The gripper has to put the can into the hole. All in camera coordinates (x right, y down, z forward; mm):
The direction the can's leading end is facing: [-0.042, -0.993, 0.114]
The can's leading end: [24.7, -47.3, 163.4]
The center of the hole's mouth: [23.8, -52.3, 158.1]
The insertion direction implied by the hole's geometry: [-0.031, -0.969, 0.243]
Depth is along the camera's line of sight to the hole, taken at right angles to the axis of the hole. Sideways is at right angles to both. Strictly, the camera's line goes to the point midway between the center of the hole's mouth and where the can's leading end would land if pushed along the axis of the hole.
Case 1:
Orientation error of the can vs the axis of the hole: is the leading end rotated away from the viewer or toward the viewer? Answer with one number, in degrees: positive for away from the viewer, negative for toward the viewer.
-8

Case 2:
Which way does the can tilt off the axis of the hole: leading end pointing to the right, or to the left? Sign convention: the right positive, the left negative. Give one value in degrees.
1

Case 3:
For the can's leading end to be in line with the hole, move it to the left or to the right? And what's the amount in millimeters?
0 mm

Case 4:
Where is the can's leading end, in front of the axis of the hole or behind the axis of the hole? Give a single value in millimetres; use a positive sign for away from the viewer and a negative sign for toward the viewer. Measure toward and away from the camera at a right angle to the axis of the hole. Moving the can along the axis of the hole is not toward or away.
6
